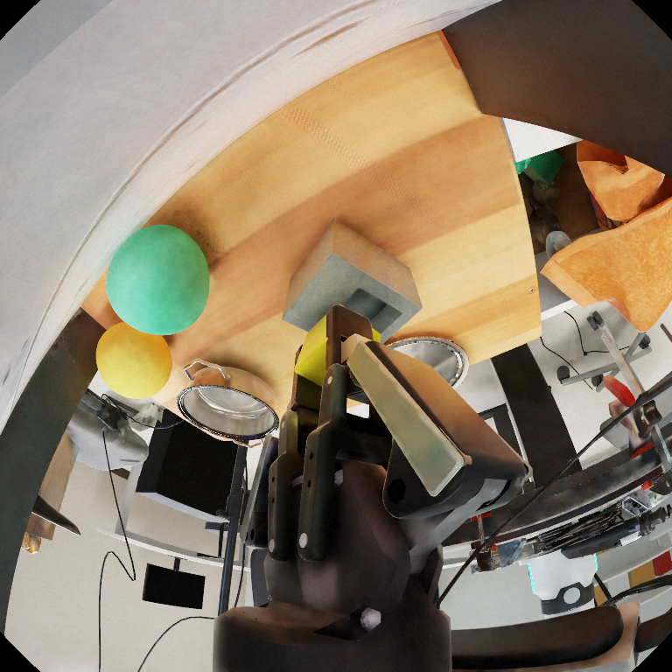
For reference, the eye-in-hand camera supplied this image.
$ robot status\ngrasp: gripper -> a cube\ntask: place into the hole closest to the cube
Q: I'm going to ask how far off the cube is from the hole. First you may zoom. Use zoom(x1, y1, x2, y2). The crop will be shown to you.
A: zoom(200, 220, 410, 430)
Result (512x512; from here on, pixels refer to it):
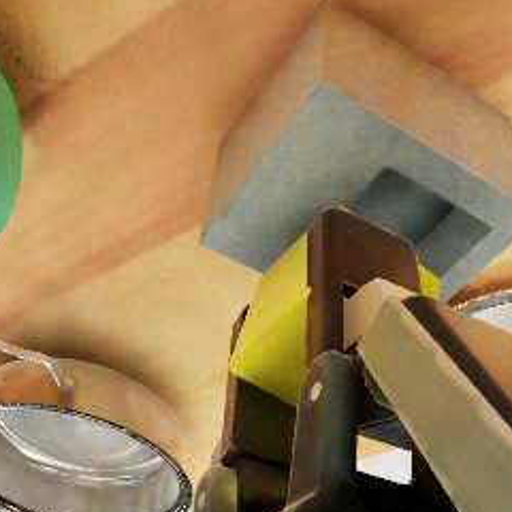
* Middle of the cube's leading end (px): (348, 278)
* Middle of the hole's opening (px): (399, 240)
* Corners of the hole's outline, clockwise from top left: (385, 164), (494, 228), (410, 305), (305, 254)
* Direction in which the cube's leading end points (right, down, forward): [0.16, -0.63, 0.76]
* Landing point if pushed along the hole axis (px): (347, 253)
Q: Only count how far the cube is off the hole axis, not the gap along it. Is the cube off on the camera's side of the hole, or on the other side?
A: the other side
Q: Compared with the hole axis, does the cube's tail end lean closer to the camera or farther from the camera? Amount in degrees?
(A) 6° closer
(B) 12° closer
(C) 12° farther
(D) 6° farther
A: A
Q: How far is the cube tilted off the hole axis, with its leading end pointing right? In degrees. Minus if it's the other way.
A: +9
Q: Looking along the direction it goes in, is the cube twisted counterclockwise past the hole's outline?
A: No.
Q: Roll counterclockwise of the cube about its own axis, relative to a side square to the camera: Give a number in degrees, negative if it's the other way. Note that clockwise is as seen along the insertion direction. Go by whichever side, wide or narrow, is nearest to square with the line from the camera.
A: -29
